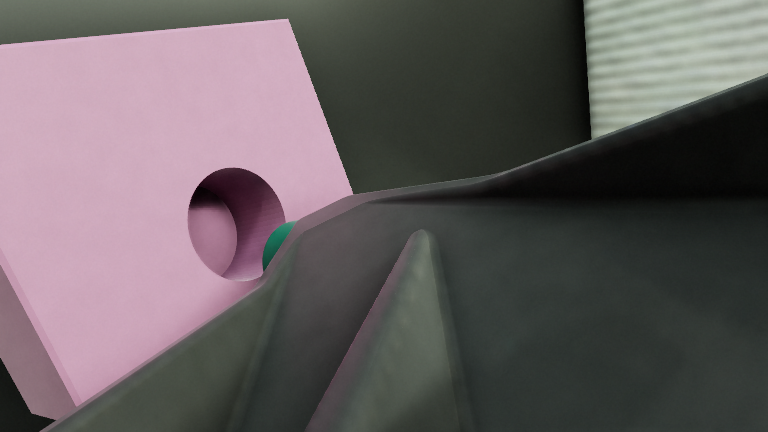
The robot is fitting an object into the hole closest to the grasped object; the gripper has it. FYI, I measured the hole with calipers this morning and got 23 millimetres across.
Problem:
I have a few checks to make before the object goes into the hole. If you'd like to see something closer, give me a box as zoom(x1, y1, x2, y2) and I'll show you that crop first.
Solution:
zoom(130, 112, 450, 432)
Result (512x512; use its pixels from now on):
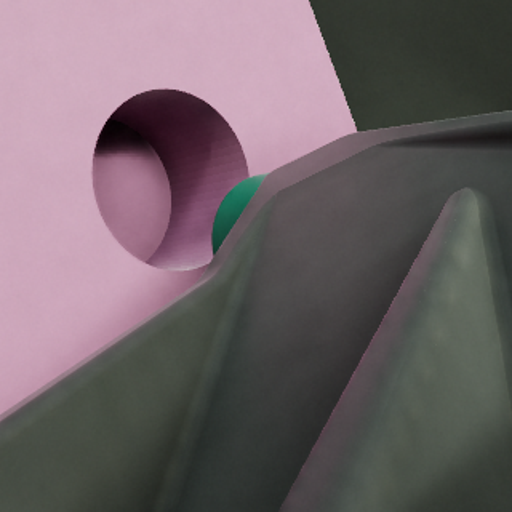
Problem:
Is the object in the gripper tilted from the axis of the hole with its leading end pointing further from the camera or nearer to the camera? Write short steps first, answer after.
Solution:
Leading end at (265, 238)
10 mm back along its center line: (313, 237)
If it were straight, that would be at (318, 230)
The difference has a component of 5.8 px nearer to the camera
At about 5.78 px/mm, that's 5.8 / 5.78 = 1.0 mm
Its back end leans asin(1.0 / 10) = 6° that way, so its leading end points further from the camera
Answer: Further
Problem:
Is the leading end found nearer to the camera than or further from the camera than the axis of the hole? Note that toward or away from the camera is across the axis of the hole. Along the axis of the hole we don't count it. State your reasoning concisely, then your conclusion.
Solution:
Leading end at (265, 238), hole at (177, 178)
Gap along the axis ≈ 2.4 mm
Pushed straight in, it lands at (253, 239)
Its miss has a component of 63.6 px further from the camera
Scale that way ≈ 6.24 px/mm
Offset = 63.6 / 6.24 = 10.2 mm
Answer: Further
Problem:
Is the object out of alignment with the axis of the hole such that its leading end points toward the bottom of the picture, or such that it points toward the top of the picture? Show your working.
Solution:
Leading end at (265, 238)
10 mm back along its center line: (313, 237)
If it were straight, that would be at (318, 230)
The difference has a component of 5.4 px toward the bottom of the picture
At about 8.05 px/mm, that's 5.4 / 8.05 = 0.7 mm
Its back end leans asin(0.7 / 10) = 4° that way, so its leading end points toward the top of the picture
Answer: Up
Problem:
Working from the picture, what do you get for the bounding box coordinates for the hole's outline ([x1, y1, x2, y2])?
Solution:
[92, 89, 249, 270]
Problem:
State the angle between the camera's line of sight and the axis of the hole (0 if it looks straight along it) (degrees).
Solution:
36 deg
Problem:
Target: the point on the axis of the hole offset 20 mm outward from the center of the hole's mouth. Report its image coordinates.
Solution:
(286, 153)
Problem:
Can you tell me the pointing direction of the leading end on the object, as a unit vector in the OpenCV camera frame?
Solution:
[-0.72, 0.07, 0.69]
